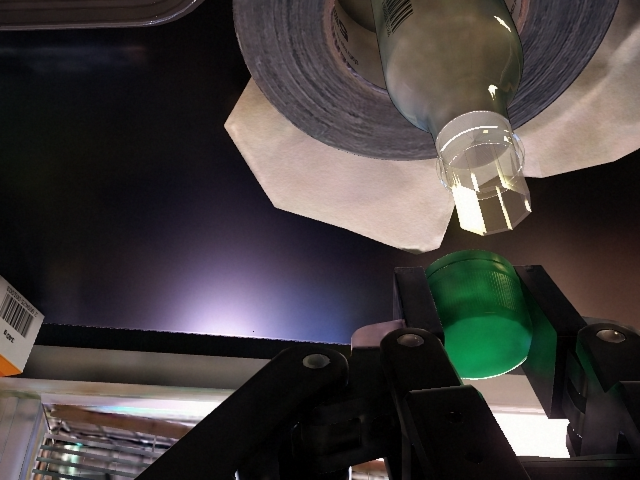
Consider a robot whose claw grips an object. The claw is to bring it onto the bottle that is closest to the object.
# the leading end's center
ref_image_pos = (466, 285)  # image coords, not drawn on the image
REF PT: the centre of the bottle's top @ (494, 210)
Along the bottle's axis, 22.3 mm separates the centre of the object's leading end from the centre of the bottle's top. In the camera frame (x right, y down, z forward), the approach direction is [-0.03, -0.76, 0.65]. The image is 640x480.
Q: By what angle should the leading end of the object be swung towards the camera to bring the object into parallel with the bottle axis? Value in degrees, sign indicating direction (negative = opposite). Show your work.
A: Leading end at (466, 285)
20 mm back along its center line: (480, 346)
If it were straight, that would be at (482, 353)
The difference has a component of 6.5 px closer to the camera
At about 2.16 px/mm, that's 6.5 / 2.16 = 3.0 mm
Its back end leans asin(3.0 / 20) = 9° that way, so its leading end points farther from the camera
Answer: 9

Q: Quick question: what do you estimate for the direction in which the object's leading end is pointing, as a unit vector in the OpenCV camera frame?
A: [0.02, -0.65, 0.76]

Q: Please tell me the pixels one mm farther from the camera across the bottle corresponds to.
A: 2.4

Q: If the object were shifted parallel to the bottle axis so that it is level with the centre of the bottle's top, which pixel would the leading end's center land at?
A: (452, 222)
